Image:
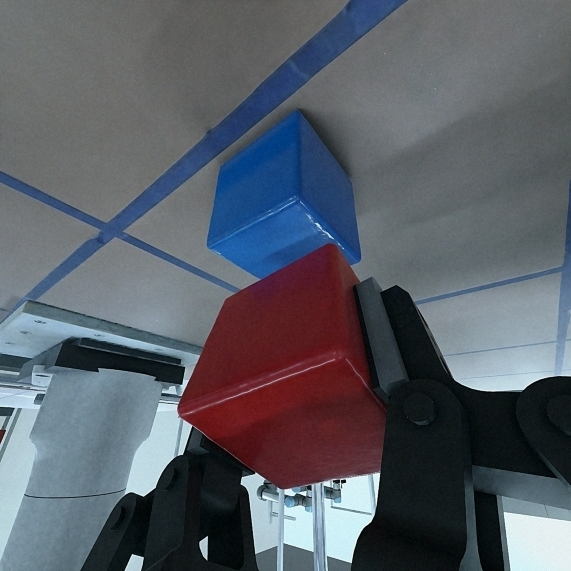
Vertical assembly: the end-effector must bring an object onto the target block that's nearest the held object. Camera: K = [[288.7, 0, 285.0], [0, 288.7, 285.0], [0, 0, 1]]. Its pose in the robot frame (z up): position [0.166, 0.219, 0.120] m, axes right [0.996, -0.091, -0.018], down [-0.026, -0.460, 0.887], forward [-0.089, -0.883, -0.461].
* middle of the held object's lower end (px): (309, 315)
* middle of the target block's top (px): (285, 257)
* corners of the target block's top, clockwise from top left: (204, 250), (298, 199), (363, 263), (278, 291)
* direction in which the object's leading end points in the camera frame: [0.10, -0.56, 0.82]
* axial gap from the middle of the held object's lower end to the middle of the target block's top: 26 mm
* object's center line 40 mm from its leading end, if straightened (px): (311, 427)
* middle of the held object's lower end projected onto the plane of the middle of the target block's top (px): (307, 259)

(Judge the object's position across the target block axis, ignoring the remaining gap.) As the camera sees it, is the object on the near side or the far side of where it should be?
the far side

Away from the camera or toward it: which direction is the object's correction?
Toward the camera.

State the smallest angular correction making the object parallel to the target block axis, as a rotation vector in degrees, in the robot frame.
[28, 2, 0]

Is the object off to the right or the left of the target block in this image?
The right

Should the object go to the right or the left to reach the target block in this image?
The left

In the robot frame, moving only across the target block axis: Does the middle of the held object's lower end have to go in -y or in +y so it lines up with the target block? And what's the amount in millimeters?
+y, 3 mm

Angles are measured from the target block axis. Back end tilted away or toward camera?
toward

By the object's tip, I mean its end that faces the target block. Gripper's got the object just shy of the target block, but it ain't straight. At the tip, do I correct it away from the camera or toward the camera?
Toward

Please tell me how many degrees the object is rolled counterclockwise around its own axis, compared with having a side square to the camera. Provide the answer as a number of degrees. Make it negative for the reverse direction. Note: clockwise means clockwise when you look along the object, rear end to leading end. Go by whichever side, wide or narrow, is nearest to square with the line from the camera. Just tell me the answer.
34

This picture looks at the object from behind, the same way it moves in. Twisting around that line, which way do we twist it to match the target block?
Counterclockwise.

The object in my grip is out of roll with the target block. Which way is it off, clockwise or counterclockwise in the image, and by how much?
Clockwise, by 2°.

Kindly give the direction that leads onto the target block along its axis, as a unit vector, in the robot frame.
[0.00, 0.00, -1.00]

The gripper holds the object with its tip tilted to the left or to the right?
The tip is tilted to the right.

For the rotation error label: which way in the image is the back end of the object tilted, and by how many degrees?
Left, 4°

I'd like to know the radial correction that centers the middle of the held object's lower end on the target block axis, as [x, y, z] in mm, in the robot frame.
[-9.5, 2.7, 0.0]
